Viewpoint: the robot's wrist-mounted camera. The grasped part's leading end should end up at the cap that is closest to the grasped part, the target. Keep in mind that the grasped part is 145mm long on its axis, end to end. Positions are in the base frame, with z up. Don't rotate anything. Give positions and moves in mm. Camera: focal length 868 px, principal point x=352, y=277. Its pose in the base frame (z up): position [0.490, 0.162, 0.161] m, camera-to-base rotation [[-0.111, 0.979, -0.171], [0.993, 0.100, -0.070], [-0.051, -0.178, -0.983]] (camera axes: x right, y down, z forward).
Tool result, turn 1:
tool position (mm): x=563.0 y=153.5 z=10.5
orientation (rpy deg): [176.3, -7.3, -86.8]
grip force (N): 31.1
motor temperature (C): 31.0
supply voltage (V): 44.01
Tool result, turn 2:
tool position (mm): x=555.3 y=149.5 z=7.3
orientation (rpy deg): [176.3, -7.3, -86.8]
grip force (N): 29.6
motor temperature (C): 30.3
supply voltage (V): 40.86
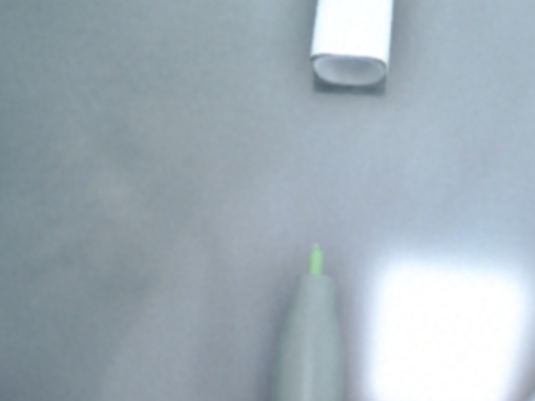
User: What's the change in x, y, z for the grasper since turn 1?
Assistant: x=-7.7 y=-4.0 z=-3.2

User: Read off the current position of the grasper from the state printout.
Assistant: x=555.3 y=149.5 z=7.3

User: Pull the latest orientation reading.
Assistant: [176.3, -7.3, -86.8]

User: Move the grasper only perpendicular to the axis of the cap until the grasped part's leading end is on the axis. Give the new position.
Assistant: x=555.3 y=151.4 z=0.8
